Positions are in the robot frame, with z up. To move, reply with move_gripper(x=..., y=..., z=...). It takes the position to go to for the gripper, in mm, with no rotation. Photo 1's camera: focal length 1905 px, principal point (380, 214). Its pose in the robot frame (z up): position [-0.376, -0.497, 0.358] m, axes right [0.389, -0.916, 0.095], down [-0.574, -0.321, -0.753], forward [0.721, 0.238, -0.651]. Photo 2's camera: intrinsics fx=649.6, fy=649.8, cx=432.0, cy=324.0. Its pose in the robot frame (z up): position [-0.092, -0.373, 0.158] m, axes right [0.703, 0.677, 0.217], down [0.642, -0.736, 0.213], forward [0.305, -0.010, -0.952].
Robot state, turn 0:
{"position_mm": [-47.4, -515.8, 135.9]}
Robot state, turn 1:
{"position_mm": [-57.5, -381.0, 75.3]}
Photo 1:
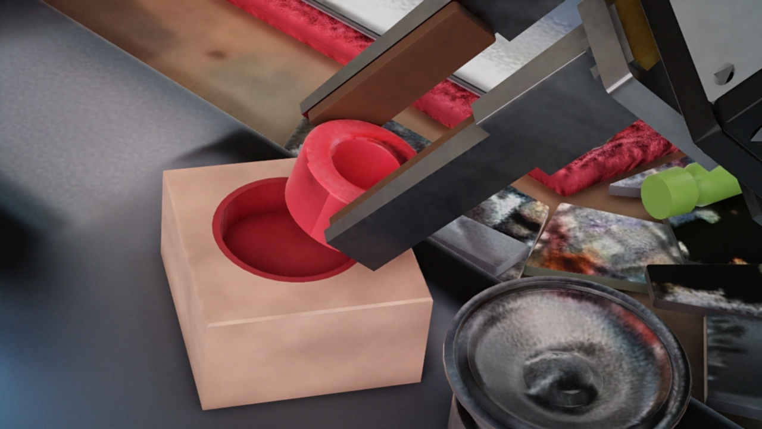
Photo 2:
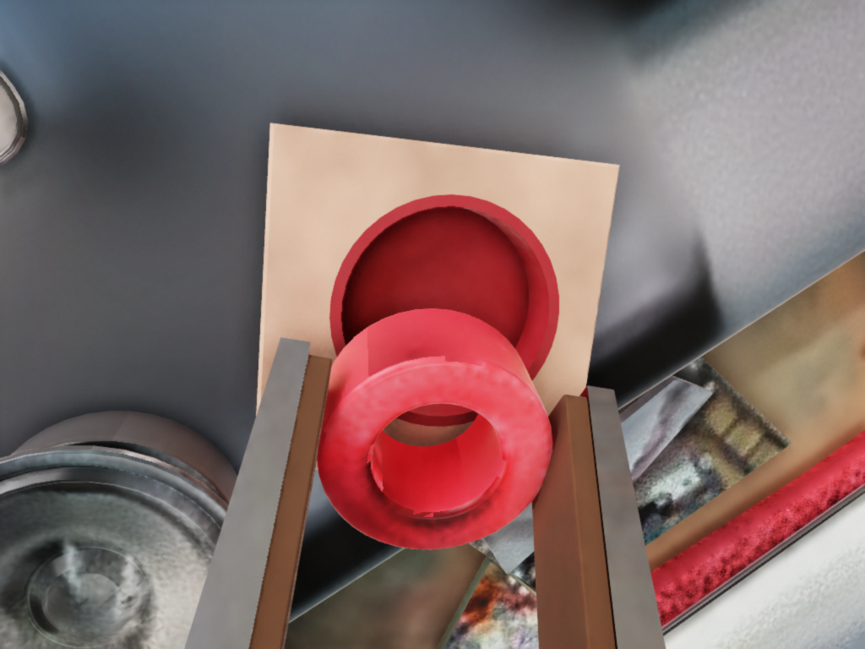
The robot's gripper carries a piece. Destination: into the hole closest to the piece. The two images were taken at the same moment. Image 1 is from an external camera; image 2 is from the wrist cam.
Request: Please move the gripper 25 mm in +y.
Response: move_gripper(x=-57.5, y=-356.0, z=75.3)
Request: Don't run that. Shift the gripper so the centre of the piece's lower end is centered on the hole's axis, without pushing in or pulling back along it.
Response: move_gripper(x=-61.6, y=-369.2, z=75.3)
